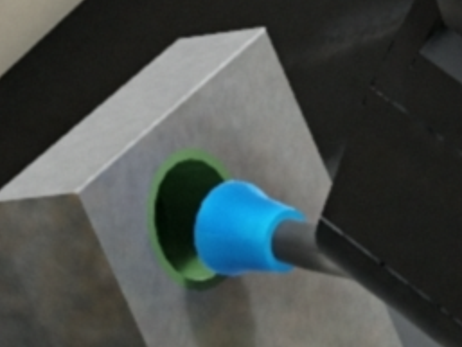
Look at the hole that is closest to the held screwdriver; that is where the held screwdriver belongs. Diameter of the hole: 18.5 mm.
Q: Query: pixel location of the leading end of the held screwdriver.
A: [223, 226]
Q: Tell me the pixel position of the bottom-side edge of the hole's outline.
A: [201, 280]
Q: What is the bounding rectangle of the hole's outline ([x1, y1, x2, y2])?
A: [154, 159, 236, 279]
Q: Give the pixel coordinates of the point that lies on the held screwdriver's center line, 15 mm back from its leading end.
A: [293, 242]
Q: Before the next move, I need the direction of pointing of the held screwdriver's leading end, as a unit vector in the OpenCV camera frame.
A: [-0.70, -0.16, 0.69]
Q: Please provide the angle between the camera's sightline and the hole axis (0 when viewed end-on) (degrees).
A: 48 deg
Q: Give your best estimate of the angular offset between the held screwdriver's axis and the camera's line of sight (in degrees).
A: 46 deg
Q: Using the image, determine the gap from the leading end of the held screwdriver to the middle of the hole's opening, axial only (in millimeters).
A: 4.9 mm
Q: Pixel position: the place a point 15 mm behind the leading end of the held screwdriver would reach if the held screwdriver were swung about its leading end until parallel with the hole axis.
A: [298, 218]
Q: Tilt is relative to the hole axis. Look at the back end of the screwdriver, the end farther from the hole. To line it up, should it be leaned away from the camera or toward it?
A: Away
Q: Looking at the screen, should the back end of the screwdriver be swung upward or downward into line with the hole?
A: upward
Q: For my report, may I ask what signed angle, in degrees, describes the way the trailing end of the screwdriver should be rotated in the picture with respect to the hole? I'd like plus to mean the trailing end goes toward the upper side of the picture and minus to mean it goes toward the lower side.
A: +13°
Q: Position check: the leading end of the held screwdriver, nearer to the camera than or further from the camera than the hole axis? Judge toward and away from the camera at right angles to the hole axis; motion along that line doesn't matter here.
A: Further
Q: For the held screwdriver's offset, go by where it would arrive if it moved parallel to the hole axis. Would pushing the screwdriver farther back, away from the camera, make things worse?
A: Yes
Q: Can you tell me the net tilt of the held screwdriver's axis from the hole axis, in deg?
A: 14 deg
